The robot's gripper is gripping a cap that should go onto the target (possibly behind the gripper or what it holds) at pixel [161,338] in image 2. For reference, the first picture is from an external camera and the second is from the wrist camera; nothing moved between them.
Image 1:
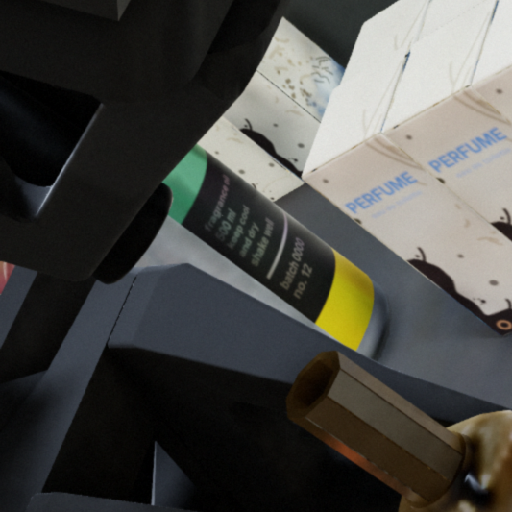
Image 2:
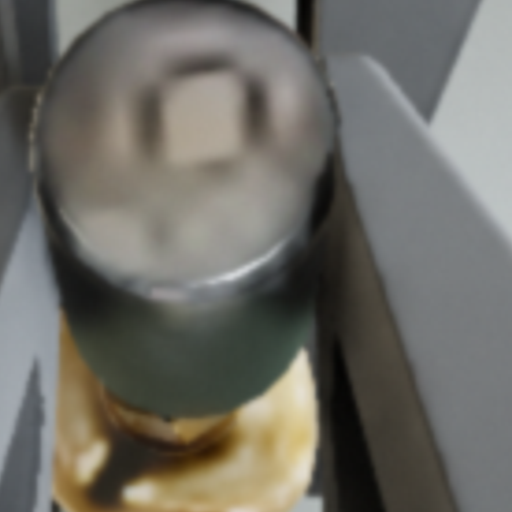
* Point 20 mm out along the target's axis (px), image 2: (152, 305)
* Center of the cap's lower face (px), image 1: (142, 238)
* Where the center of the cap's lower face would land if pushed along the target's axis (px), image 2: (199, 345)
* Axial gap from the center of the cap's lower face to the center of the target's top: 33.3 mm
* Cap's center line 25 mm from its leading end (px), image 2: (187, 162)
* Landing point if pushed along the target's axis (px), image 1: (320, 366)
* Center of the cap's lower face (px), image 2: (190, 286)
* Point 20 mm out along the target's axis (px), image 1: (206, 309)
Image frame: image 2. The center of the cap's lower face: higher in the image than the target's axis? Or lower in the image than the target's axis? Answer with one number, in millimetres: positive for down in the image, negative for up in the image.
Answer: 0.5
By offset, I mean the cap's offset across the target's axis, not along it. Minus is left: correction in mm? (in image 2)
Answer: -2.9 mm
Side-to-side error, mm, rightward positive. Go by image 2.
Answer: 2.9 mm
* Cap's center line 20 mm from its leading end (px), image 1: (15, 157)
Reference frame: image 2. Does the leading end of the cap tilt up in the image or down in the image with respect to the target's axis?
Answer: Down
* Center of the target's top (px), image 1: (312, 384)
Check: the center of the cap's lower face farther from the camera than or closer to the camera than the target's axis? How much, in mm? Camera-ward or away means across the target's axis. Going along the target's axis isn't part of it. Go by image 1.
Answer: Farther, 1.2 mm
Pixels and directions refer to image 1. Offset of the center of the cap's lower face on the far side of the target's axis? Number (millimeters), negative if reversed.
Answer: 1.2
